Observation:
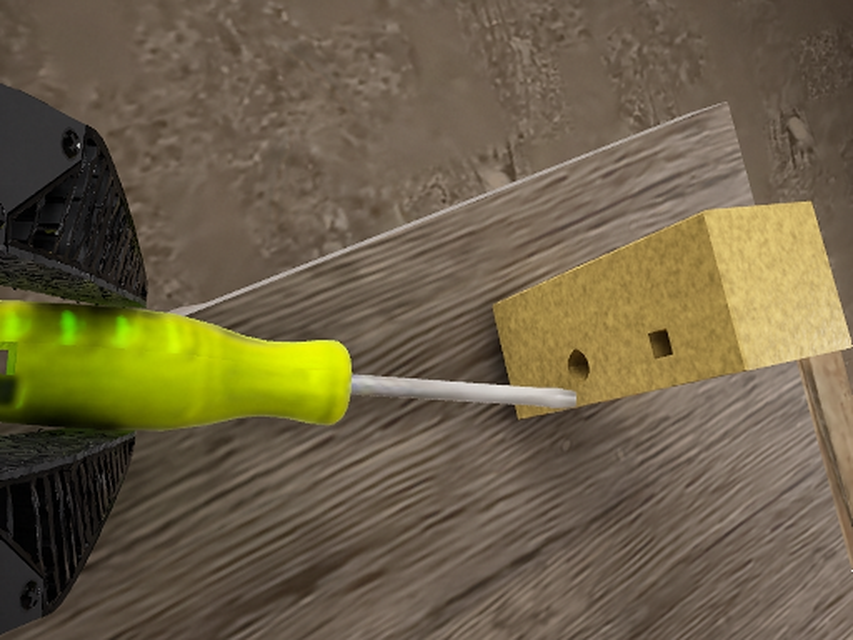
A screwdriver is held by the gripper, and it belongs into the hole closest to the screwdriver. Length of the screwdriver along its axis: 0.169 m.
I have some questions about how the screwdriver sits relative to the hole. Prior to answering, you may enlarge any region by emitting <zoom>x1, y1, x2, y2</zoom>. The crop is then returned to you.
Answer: <zoom>480, 340, 650, 510</zoom>
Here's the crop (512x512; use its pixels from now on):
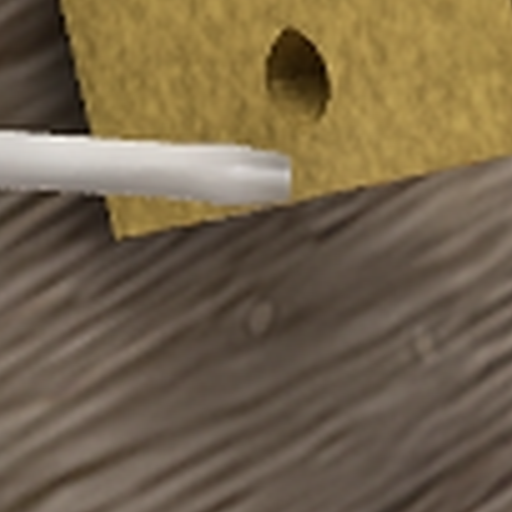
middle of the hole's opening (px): (297,80)
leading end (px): (287,178)
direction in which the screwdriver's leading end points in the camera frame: [0.87, 0.10, 0.48]
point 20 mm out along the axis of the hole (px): (128,113)

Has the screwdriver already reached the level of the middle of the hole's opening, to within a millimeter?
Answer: yes
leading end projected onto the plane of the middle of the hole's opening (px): (291,177)

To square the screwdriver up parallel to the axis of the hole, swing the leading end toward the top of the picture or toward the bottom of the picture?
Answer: up

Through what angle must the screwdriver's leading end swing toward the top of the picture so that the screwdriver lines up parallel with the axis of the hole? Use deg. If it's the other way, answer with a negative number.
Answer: 12

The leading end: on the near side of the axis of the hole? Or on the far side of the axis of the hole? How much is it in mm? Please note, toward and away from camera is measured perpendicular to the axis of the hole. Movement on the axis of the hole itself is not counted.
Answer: 4.0 mm to the far side

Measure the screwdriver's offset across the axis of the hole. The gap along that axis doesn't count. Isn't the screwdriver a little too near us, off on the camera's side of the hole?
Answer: No
